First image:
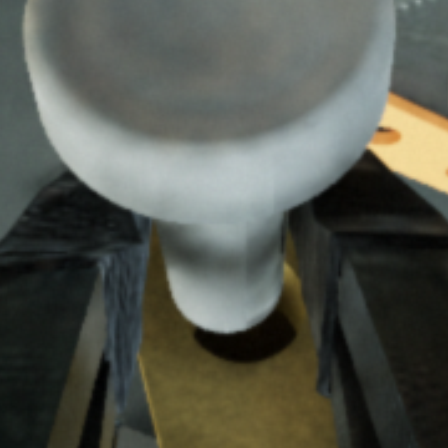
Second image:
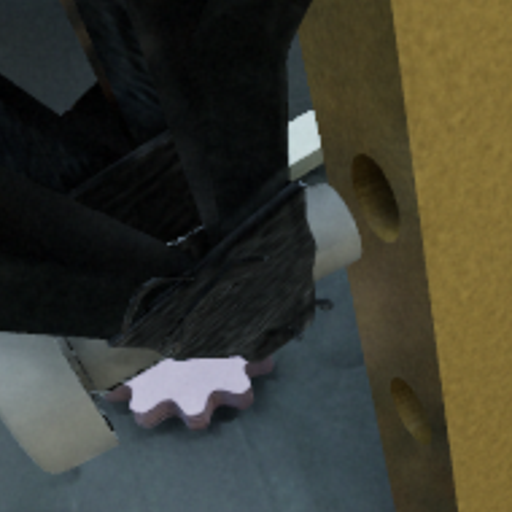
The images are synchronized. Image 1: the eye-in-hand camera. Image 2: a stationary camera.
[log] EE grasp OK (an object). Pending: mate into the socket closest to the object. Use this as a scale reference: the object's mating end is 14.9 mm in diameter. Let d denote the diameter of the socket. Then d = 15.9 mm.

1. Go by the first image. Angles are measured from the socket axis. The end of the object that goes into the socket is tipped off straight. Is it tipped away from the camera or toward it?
toward

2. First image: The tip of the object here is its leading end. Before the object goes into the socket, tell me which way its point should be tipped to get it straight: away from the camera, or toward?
Away

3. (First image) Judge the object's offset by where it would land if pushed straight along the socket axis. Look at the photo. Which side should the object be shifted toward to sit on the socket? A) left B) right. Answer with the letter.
B

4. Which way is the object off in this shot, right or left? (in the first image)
It's off to the left.

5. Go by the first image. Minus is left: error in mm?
-2.2 mm
